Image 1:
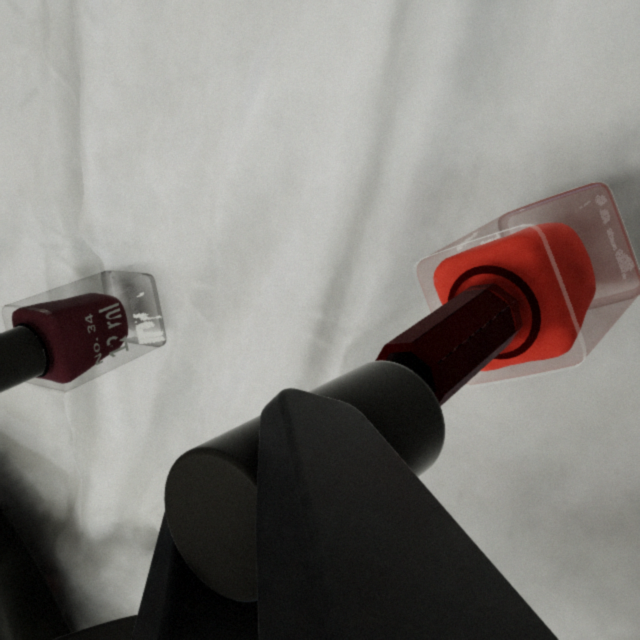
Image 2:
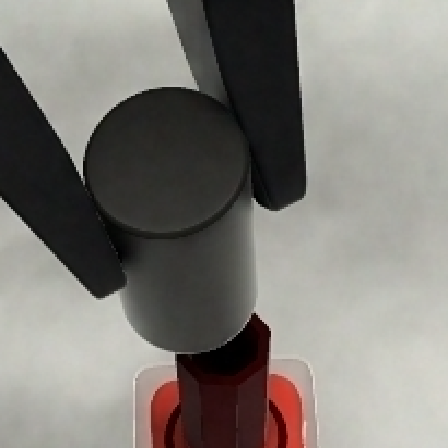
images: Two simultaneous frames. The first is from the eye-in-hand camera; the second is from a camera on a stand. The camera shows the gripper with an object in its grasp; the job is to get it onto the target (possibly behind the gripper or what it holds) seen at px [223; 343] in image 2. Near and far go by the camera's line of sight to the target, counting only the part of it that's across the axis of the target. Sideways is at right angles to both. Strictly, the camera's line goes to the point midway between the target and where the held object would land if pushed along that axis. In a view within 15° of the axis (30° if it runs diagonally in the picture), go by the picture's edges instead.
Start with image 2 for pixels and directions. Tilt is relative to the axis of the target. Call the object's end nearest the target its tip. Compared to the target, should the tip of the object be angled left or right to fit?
Left.

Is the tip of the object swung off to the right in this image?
Yes.

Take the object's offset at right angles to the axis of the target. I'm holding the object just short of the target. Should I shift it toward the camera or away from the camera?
I should shift it toward the camera.

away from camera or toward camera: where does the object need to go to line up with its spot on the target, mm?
toward camera, 1.5 mm

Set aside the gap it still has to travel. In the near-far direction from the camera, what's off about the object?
It's too far from the camera.

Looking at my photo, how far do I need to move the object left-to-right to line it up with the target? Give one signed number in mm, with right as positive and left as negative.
+3.9 mm

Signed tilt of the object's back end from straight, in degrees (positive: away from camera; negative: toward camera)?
-6°
